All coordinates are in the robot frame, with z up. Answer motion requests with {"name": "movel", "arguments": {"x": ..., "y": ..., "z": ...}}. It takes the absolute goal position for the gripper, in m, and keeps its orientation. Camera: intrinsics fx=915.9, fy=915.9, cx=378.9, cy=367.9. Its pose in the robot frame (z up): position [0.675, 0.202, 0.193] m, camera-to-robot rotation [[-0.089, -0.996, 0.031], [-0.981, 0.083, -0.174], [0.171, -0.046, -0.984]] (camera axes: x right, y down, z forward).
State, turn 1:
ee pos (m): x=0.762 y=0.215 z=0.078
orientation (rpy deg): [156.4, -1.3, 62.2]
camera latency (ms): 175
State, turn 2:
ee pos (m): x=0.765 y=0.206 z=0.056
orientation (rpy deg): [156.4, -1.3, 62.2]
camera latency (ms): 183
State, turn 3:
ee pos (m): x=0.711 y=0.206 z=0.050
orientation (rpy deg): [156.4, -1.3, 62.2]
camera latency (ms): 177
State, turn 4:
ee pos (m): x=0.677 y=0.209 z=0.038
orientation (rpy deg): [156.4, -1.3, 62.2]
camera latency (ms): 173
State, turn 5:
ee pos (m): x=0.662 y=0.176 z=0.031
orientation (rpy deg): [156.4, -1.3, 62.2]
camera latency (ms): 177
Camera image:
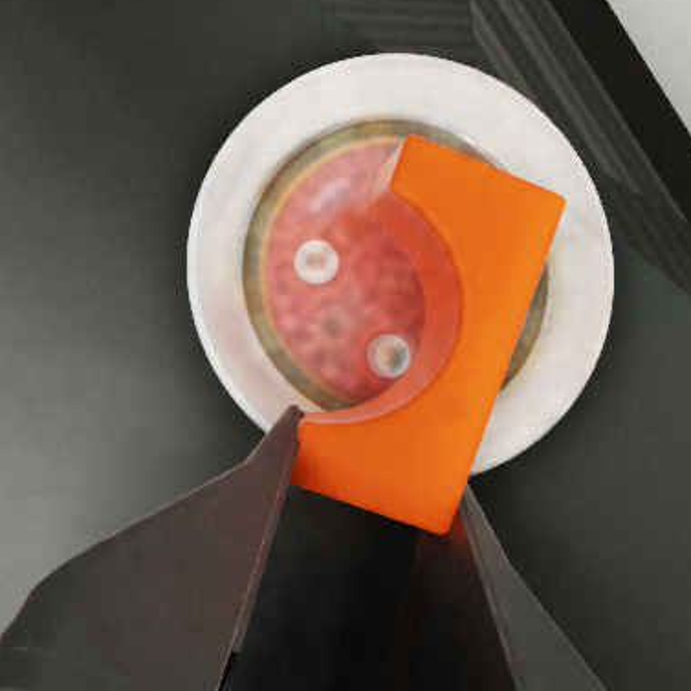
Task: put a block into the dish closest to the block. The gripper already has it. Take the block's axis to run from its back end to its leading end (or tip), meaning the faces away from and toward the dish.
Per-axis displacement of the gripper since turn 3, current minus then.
x=-0.049 y=-0.030 z=-0.019
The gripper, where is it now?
x=0.662 y=0.176 z=0.031
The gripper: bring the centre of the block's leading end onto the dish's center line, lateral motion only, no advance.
{"name": "movel", "arguments": {"x": 0.676, "y": 0.172, "z": 0.031}}
